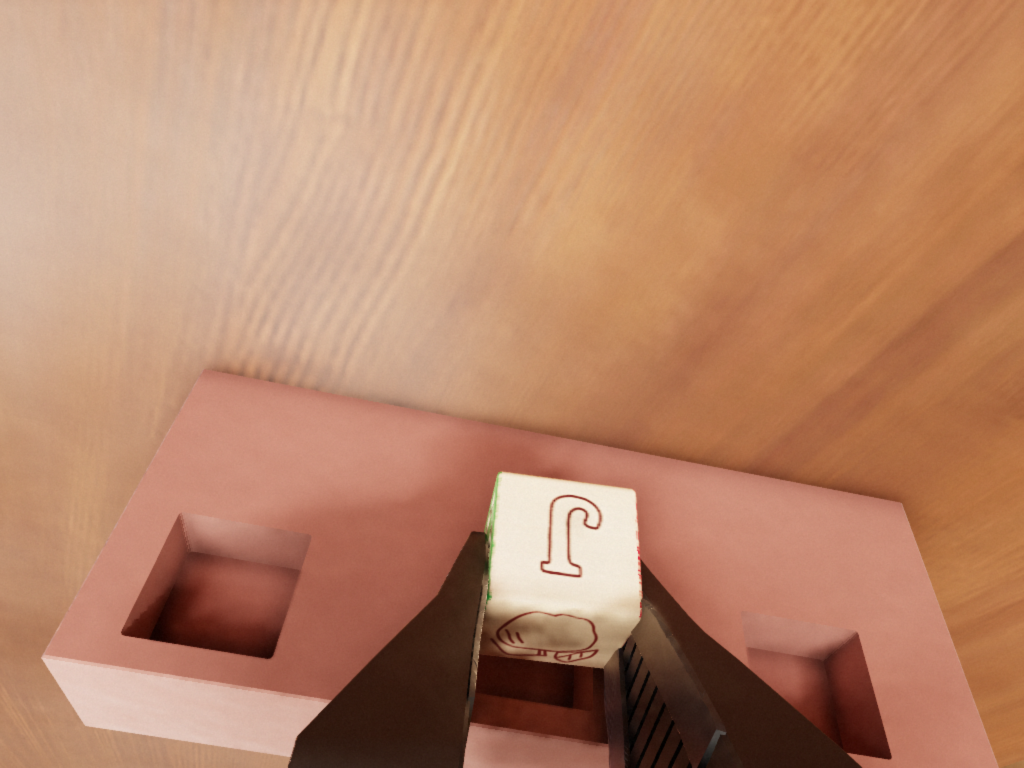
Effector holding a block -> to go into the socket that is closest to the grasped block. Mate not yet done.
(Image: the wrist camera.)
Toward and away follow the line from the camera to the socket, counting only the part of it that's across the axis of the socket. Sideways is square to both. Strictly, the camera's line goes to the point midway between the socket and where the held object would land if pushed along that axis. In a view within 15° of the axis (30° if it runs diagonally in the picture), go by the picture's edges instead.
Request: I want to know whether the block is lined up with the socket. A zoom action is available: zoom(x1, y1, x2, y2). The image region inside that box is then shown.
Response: zoom(380, 438, 710, 768)
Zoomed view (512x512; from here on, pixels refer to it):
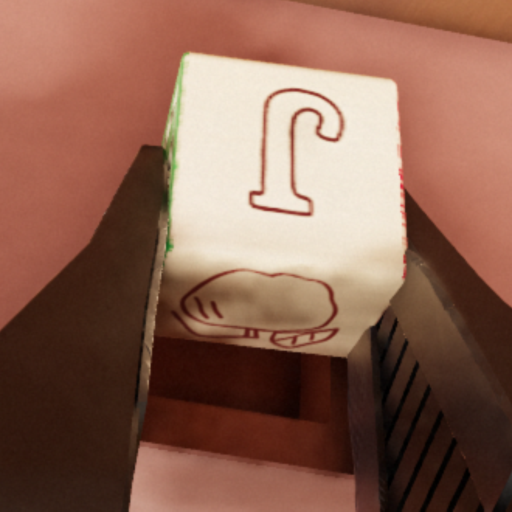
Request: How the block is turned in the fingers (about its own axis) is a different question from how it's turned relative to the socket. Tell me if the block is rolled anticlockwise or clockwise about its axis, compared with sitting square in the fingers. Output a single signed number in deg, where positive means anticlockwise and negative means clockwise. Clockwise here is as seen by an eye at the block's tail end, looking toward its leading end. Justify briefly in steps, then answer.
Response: Across its leading end, its midline runs from (150, 238) to (349, 262)
Square in the fingers, that would run from (150, 236) to (349, 264)
So it's rolled about 1° anticlockwise
So: 1
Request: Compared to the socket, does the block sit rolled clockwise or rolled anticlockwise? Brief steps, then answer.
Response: Across its leading end, its midline runs from (150, 238) to (349, 262)
Matched to the socket, that would run from (151, 235) to (349, 265)
So it's rolled about 2° anticlockwise
So: Anticlockwise
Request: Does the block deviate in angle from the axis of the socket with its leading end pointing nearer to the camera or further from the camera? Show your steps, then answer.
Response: Leading end at (250, 250)
20 mm back along its center line: (276, 189)
If it were straight, that would be at (282, 181)
The difference has a component of 9.4 px nearer to the camera
At about 6.17 px/mm, that's 9.4 / 6.17 = 1.5 mm
Its tail end leans asin(1.5 / 20) = 4° that way, so its leading end points further from the camera
So: Further
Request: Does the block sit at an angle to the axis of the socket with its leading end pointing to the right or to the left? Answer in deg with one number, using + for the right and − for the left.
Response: 1
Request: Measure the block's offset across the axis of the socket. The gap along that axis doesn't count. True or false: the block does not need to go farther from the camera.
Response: True
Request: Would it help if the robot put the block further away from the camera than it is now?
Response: No
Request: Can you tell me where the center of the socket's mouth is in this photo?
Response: (228, 302)
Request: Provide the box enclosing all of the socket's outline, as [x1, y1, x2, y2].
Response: [109, 193, 331, 424]
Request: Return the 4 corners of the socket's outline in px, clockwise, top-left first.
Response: (137, 193), (331, 227), (330, 424), (109, 388)
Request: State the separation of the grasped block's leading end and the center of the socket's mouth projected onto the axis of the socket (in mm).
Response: 3.8 mm
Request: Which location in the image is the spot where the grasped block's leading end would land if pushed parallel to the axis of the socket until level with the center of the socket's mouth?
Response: (245, 262)
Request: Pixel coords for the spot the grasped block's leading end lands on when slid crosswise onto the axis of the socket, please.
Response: (233, 290)
